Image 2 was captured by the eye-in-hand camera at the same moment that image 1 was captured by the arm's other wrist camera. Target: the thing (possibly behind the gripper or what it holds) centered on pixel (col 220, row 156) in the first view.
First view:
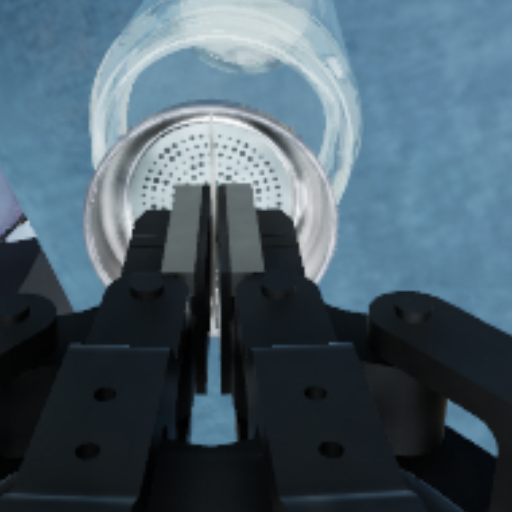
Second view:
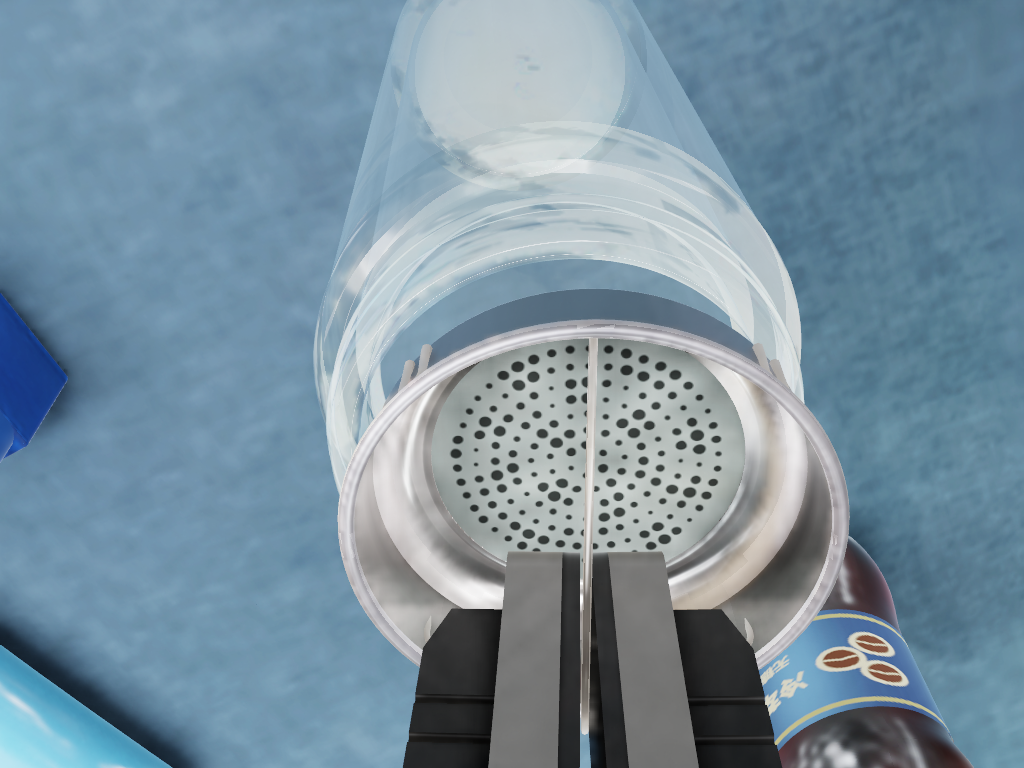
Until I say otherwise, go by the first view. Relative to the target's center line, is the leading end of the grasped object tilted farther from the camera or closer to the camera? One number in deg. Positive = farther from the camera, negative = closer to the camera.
+2

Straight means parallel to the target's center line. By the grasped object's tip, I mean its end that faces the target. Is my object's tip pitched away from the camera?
Yes.

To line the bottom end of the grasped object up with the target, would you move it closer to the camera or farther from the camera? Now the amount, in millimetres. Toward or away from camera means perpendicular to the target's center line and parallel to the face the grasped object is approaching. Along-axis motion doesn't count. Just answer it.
closer, 6 mm

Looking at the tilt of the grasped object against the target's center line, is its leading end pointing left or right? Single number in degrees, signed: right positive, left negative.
-3

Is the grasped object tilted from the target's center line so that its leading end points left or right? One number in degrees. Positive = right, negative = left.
-3
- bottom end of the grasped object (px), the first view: (211, 198)
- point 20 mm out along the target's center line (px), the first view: (213, 192)
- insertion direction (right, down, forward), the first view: [0.07, -0.38, 0.92]
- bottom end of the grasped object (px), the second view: (586, 459)
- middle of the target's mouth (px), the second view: (568, 455)
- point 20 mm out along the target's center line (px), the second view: (583, 559)
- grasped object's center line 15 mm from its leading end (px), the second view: (590, 546)
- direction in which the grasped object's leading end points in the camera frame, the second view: [0.03, -0.53, 0.85]
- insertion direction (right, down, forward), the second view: [-0.04, -0.51, 0.86]
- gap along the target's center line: 10 mm
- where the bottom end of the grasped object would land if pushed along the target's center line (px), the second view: (578, 413)
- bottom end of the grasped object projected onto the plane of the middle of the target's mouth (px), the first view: (214, 180)
